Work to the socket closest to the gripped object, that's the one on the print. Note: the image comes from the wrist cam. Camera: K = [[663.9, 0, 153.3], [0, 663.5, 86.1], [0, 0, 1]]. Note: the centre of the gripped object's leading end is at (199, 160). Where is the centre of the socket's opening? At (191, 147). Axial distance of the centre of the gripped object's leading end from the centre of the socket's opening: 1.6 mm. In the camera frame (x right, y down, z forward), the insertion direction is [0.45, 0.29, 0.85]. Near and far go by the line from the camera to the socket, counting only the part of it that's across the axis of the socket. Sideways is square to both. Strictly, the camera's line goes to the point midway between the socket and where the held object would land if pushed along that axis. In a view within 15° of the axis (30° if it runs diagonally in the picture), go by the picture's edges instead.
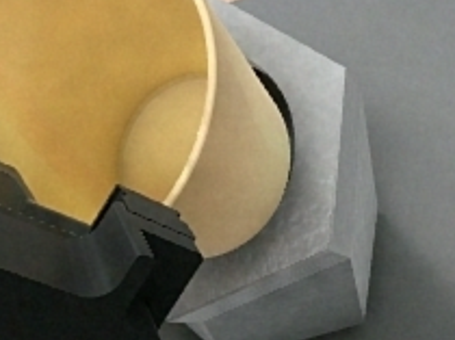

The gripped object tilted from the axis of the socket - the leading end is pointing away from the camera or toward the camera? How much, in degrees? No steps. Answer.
Toward, 1.2 degrees
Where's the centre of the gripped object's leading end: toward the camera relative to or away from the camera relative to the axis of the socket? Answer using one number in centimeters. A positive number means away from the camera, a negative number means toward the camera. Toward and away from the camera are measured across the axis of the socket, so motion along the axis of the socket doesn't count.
-0.53
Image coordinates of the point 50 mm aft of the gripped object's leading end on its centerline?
(112, 122)
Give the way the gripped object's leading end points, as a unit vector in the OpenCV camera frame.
[0.47, 0.28, 0.84]
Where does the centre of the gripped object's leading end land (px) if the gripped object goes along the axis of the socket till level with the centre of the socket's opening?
(201, 161)
